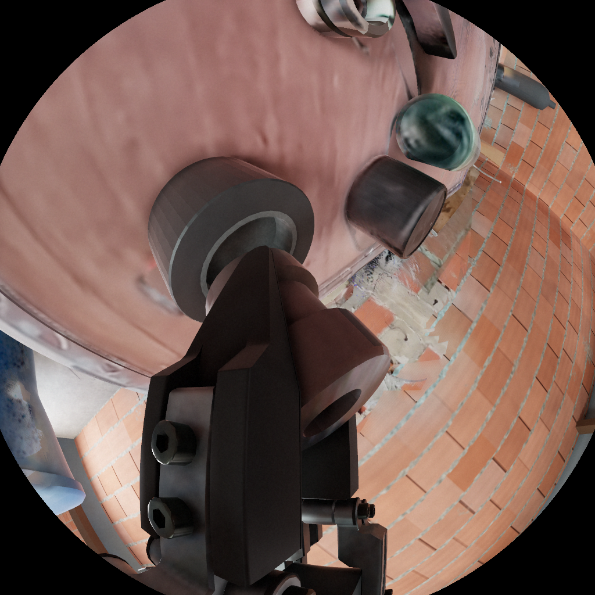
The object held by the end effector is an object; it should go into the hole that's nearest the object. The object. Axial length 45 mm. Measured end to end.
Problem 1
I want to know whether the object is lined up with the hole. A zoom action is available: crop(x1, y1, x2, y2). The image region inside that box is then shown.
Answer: crop(130, 150, 410, 430)
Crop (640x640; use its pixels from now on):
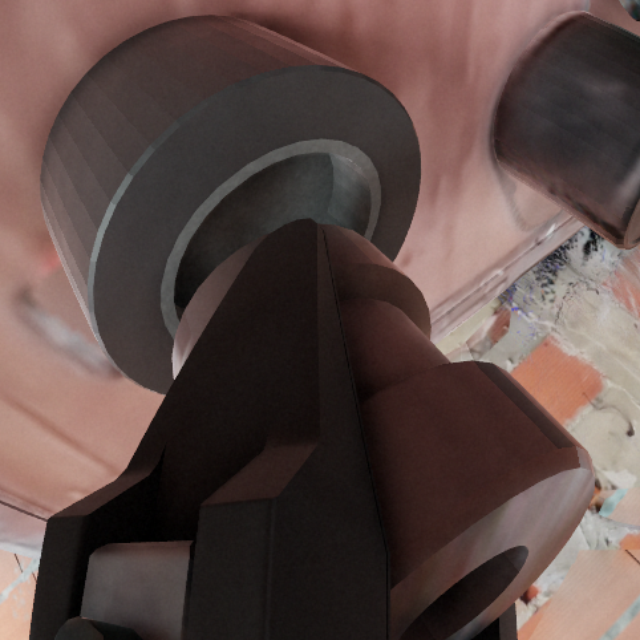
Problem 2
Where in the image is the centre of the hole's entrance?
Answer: [280, 257]
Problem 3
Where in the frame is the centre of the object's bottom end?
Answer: [285, 332]
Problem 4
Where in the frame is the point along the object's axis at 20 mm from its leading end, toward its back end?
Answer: [356, 419]
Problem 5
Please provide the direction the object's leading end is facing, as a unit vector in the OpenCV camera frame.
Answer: [-0.54, -0.51, 0.67]
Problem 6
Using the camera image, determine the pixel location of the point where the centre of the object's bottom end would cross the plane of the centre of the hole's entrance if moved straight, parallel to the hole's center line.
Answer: [246, 288]
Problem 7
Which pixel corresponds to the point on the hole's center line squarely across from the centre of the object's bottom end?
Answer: [320, 298]
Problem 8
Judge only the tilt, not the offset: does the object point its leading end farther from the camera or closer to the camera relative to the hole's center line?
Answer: farther
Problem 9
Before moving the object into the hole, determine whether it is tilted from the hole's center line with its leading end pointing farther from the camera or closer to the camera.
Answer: farther
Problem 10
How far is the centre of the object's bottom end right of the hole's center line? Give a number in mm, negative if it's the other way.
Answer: -7.1
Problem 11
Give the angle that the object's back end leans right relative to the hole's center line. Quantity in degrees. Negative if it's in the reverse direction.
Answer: -1
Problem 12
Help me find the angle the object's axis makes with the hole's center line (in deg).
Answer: 17
